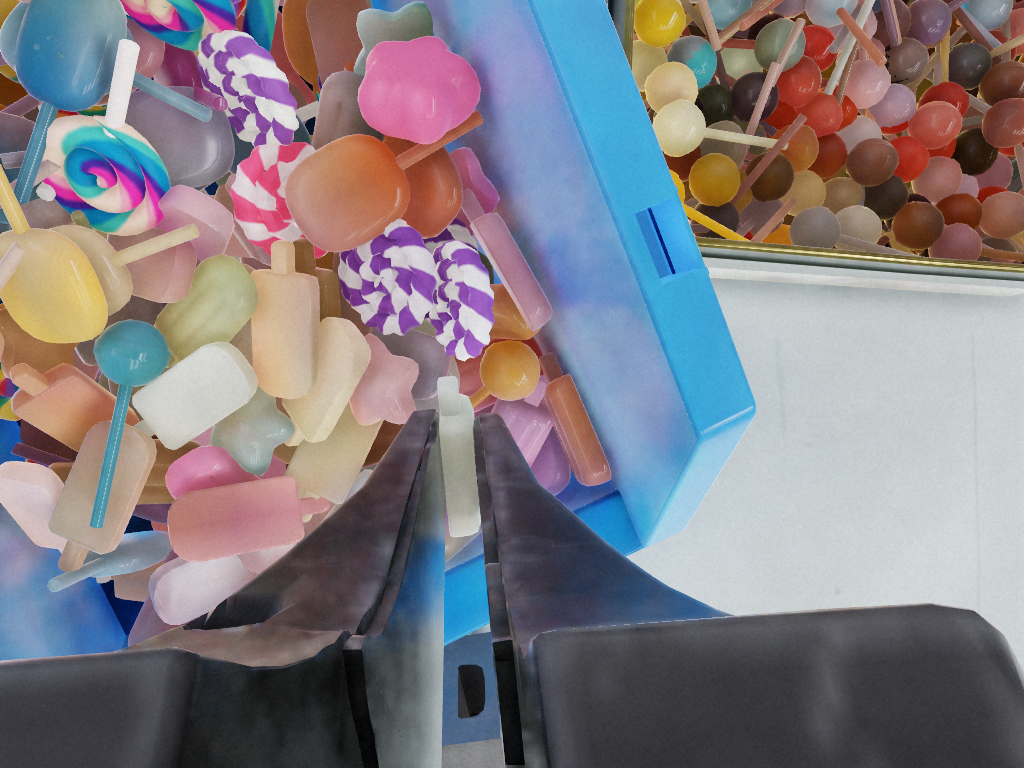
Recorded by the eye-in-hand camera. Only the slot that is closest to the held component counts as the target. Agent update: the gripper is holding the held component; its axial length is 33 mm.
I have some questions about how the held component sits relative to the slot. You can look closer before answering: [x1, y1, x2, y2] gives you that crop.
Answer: [250, 198, 820, 768]
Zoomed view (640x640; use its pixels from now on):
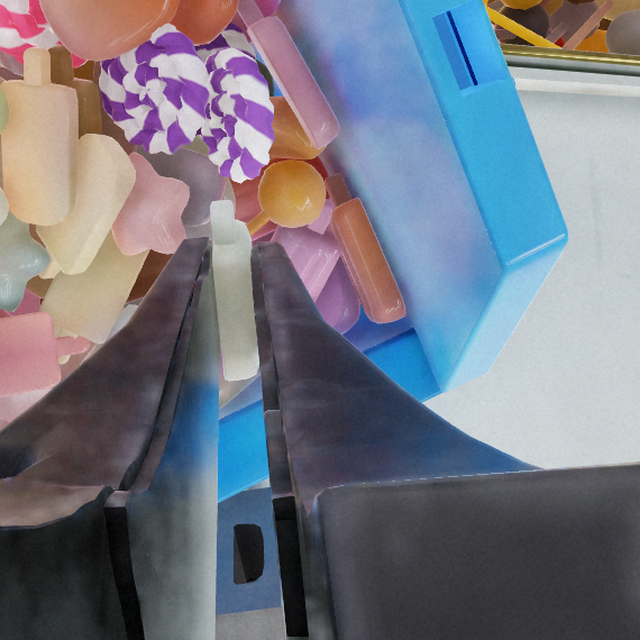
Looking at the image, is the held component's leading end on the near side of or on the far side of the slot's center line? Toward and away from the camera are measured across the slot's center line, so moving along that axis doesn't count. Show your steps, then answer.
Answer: Leading end at (242, 364), slot at (248, 552)
Gap along the axis ≈ 60.1 mm
Pushed straight in, it lands at (285, 578)
Its miss has a component of 34.5 px to the near side
Scale that way ≈ 4.02 px/mm
Offset = 34.5 / 4.02 = 8.6 mm
Answer: Near side
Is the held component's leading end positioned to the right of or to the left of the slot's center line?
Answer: Right
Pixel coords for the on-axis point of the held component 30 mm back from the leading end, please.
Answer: (228, 217)
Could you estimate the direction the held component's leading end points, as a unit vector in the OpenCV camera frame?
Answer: [0.04, 0.86, 0.51]
